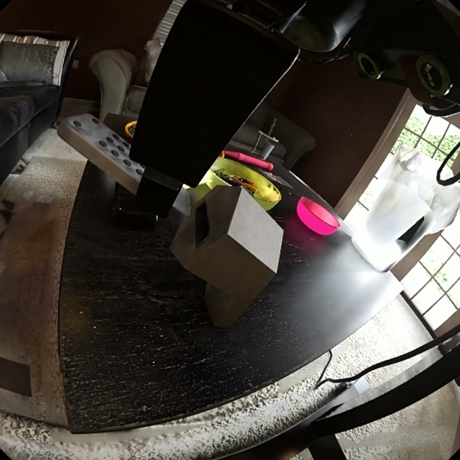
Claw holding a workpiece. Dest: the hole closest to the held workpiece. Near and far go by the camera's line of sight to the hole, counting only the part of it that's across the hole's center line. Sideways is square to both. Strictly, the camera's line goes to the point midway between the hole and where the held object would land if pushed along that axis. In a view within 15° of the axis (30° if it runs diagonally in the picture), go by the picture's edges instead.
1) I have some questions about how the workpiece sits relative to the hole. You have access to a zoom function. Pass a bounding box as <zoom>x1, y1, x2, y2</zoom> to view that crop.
<zoom>60, 90, 290, 320</zoom>
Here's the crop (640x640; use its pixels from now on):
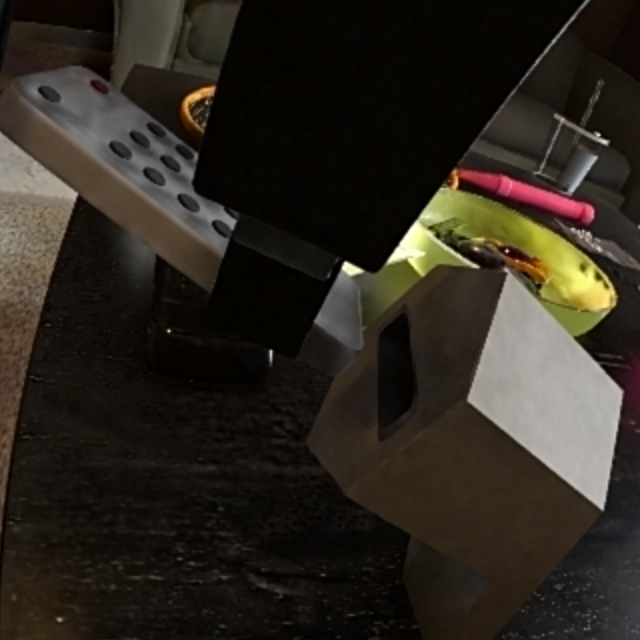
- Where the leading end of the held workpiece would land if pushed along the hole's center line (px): (394, 363)
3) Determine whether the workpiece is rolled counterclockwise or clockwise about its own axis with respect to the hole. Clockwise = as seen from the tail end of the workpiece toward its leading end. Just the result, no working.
Counterclockwise
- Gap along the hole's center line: 15.0 mm
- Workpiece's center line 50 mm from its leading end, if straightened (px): (195, 203)
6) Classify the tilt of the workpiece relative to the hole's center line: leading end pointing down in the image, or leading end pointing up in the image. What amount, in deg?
Up, 1.3°
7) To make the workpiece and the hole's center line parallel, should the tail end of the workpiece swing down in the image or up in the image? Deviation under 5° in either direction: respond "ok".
ok
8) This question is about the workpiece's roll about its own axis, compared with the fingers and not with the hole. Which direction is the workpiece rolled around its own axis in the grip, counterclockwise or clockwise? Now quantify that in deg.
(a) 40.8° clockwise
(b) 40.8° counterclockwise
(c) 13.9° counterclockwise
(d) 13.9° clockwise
c
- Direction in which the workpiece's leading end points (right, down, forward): [0.68, 0.53, 0.51]
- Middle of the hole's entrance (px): (395, 363)
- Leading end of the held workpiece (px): (351, 329)
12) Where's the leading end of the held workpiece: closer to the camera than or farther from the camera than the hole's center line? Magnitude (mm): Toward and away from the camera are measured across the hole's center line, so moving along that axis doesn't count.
Farther, 0.7 mm
